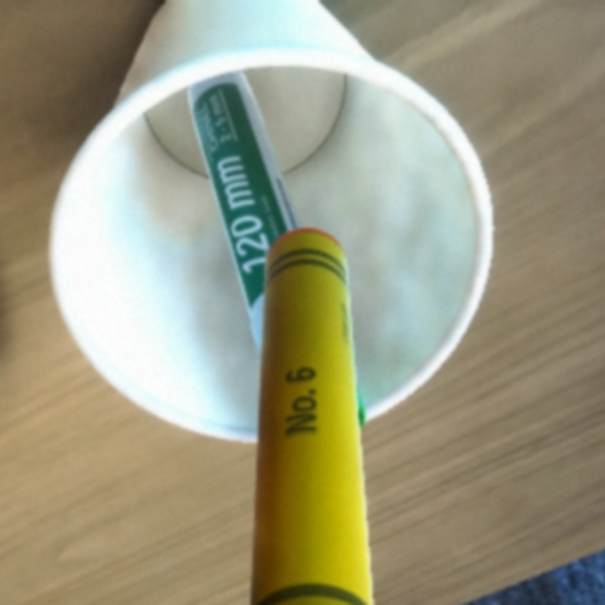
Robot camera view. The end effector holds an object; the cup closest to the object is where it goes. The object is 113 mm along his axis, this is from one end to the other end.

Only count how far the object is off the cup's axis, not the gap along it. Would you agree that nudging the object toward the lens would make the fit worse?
Yes
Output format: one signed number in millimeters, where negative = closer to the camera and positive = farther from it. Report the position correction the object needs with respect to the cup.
2.5
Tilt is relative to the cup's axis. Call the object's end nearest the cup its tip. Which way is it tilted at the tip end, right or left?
right
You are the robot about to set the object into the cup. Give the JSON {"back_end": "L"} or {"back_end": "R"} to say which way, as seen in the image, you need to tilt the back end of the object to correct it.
{"back_end": "R"}
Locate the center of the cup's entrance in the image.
x=276, y=271
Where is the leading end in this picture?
x=305, y=262
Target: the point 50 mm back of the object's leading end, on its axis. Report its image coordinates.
x=308, y=421
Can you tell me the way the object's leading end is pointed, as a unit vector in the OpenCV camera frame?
[0.02, -0.63, 0.77]
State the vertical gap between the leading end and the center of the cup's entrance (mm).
2.8 mm
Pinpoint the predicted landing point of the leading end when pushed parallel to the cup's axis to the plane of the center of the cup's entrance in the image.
x=304, y=255
